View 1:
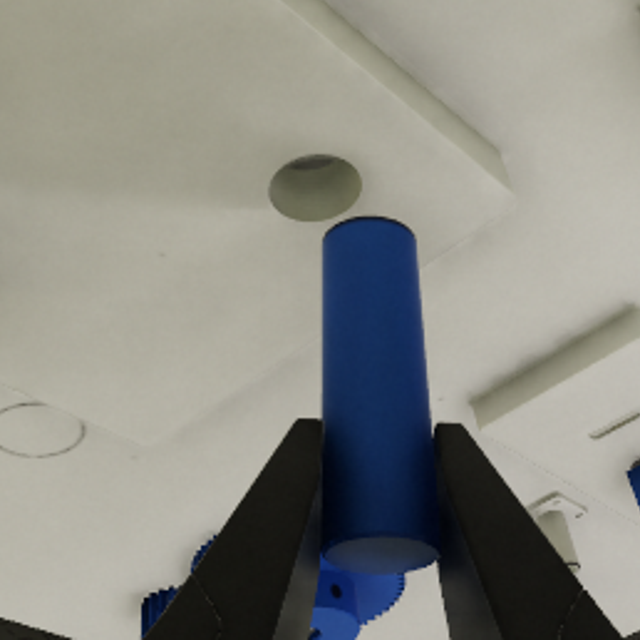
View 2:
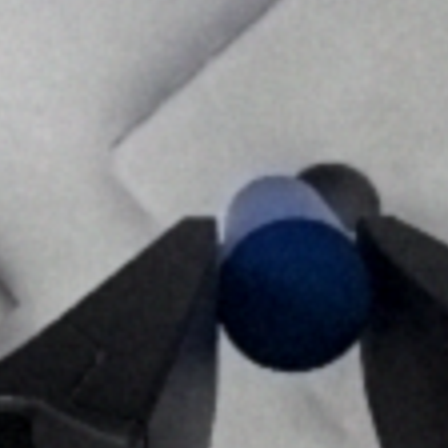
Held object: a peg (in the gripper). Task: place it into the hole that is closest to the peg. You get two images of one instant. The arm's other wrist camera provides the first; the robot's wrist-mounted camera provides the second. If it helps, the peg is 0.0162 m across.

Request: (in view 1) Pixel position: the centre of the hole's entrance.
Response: [315, 189]
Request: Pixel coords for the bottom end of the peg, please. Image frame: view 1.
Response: [368, 241]
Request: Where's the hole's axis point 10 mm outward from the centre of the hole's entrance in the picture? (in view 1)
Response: [321, 231]
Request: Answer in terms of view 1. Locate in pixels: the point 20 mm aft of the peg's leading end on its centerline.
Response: [373, 351]
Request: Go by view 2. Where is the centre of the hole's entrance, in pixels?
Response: [330, 212]
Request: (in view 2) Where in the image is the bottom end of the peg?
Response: [277, 227]
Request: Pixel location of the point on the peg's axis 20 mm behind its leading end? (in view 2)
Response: [282, 249]
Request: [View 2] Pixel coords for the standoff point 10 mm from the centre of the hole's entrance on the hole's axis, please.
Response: [328, 229]
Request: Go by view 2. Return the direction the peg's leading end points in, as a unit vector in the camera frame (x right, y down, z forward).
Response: [0.07, 0.04, 1.00]
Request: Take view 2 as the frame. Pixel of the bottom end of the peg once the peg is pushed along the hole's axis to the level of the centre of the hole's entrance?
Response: [282, 206]
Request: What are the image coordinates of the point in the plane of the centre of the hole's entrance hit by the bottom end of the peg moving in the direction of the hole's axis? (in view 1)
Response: [358, 189]
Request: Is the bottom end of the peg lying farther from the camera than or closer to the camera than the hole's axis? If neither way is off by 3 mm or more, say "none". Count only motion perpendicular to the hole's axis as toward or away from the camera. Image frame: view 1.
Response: none
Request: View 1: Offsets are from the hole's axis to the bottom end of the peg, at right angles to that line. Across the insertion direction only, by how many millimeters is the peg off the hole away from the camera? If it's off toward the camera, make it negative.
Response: +1.8 mm
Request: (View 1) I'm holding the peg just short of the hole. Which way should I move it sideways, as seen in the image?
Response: Left.
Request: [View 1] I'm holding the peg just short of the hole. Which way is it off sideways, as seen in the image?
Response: Right.
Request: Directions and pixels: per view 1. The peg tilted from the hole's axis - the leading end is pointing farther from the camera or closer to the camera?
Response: closer
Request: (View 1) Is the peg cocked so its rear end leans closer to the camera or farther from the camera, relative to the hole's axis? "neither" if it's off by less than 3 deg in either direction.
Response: farther
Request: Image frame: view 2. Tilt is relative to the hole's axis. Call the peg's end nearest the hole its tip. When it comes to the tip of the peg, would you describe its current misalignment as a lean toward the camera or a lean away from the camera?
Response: Away
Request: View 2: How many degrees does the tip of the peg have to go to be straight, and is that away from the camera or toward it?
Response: 8.9°, toward the camera
